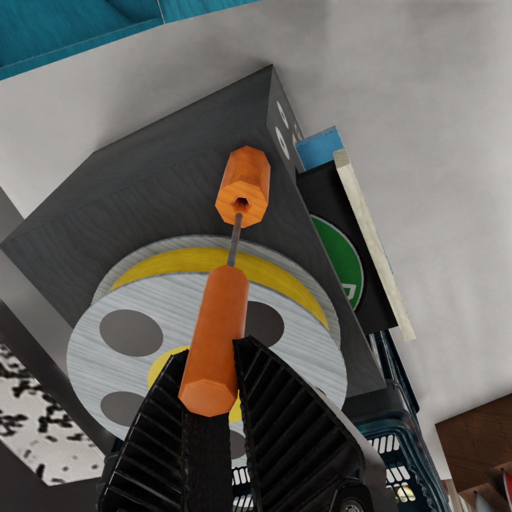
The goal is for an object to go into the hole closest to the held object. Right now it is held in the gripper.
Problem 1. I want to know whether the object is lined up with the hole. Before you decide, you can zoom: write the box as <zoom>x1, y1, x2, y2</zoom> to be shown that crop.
<zoom>180, 160, 280, 260</zoom>
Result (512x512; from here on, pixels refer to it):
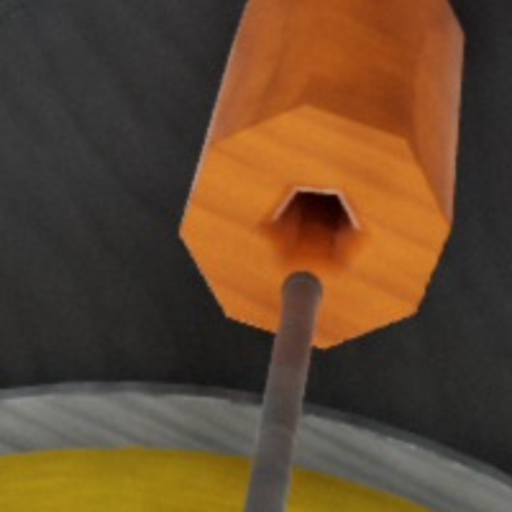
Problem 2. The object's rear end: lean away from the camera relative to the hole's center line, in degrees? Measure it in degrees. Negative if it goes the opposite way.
0
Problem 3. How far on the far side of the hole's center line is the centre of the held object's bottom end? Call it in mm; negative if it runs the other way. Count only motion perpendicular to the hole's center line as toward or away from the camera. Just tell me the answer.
+2
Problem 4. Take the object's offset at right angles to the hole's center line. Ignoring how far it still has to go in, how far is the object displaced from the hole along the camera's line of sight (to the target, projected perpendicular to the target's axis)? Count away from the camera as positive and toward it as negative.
+2 mm
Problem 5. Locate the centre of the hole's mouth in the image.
(313, 230)
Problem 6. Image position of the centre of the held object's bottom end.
(303, 281)
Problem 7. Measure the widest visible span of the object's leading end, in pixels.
42
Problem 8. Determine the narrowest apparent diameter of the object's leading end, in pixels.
36
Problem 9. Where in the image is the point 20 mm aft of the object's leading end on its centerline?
(282, 404)
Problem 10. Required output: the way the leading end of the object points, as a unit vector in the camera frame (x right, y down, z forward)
[0.05, -0.55, 0.83]
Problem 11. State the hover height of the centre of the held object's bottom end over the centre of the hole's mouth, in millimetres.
7
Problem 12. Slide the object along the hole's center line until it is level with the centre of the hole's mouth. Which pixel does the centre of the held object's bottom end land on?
(310, 246)
